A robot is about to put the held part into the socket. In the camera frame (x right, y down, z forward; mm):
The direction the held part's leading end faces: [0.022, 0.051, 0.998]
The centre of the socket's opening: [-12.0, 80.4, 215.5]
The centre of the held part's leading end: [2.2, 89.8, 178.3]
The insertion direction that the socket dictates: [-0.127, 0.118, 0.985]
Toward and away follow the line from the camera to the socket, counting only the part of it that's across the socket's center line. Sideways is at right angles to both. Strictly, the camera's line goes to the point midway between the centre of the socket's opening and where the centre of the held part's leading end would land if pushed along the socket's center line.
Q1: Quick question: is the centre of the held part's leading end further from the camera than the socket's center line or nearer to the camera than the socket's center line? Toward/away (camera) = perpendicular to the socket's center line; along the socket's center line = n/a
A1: further
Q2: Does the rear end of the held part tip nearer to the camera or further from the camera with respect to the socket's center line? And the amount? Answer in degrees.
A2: further, 1°
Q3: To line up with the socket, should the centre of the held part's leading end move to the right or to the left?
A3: left
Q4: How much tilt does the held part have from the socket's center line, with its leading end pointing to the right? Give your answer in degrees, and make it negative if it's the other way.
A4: 9
